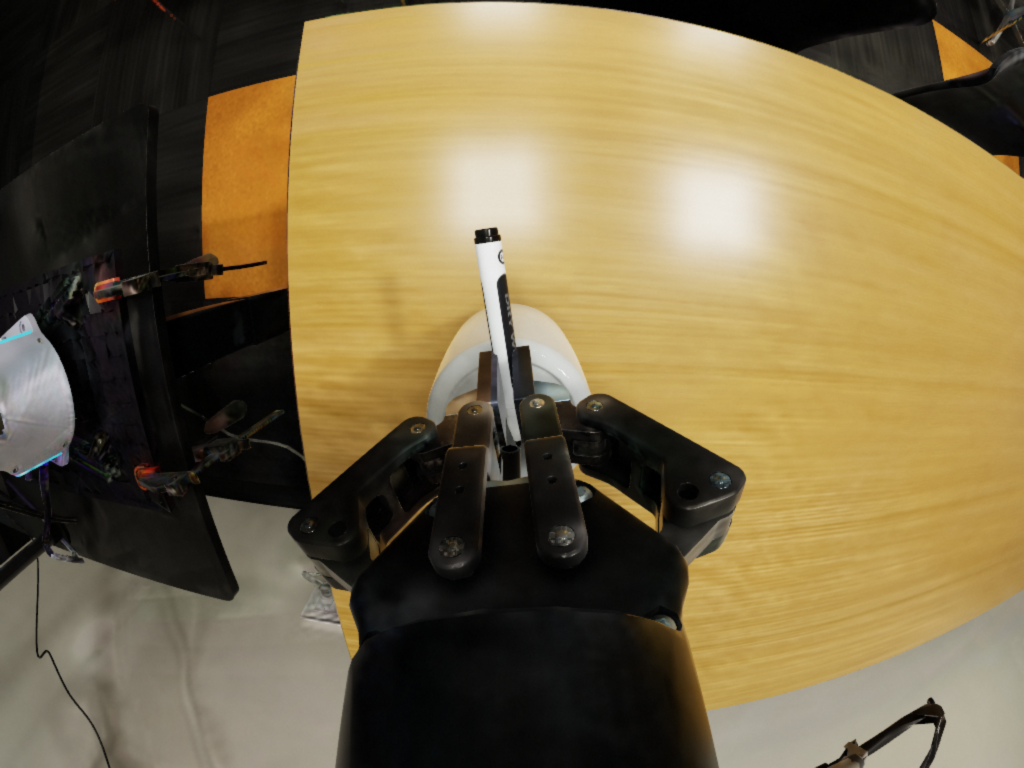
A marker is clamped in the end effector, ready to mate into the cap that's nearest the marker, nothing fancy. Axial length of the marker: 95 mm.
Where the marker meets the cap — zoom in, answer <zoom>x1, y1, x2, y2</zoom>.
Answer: <zoom>460, 360, 590, 490</zoom>
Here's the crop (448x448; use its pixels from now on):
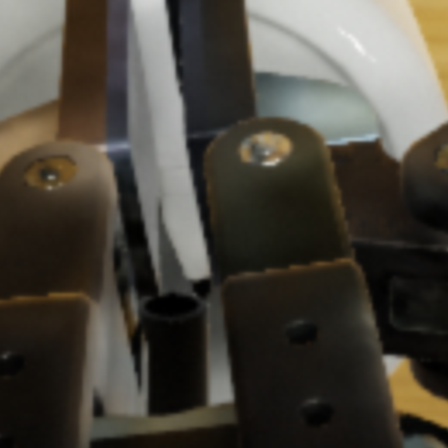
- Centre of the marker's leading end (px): (203, 300)
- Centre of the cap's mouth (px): (171, 305)
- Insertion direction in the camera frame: [0.02, 0.96, 0.28]
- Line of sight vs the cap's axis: 66°
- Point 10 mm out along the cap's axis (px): (169, 236)
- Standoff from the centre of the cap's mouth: 3.9 mm
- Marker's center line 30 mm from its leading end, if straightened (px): (199, 78)
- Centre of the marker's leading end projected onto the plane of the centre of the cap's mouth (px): (204, 327)
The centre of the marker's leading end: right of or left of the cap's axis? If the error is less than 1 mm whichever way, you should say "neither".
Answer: Right
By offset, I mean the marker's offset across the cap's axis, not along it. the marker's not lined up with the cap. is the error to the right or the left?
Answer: to the right
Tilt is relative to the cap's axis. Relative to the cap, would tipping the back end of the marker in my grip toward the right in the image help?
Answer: Yes
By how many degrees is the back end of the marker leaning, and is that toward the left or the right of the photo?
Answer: 7°, toward the left.
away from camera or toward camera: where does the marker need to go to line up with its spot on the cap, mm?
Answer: away from camera, 7.4 mm
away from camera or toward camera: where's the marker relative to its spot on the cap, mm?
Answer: toward camera, 7.4 mm
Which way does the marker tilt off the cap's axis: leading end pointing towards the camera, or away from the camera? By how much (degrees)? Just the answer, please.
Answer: Away, 5°
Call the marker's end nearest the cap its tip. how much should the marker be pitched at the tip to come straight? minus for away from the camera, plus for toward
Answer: +5°
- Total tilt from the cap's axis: 8°
